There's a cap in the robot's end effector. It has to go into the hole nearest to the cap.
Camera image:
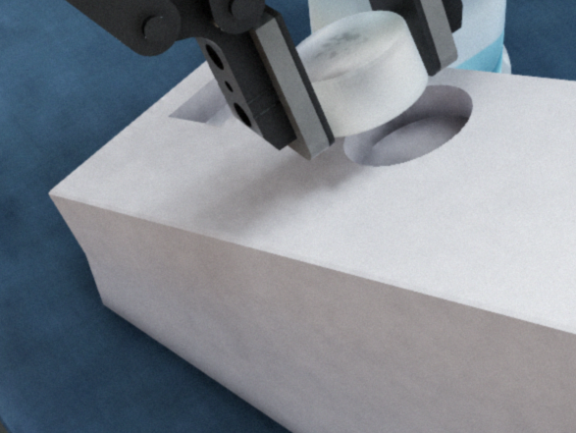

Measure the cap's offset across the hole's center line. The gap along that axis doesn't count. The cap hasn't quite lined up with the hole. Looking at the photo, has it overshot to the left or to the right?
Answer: It has overshot to the left.
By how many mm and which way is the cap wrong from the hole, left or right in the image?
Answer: 6.3 mm left
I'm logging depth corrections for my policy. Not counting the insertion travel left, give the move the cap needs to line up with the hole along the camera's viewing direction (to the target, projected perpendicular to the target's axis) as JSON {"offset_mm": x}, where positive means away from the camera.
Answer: {"offset_mm": 2.7}
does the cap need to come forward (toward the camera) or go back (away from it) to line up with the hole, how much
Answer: back, 2.7 mm
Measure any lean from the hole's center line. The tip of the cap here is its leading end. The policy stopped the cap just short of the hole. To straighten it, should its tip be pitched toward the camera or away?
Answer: Its tip should be pitched away from the camera.
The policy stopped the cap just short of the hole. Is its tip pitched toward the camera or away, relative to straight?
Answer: Its tip is pitched toward the camera.
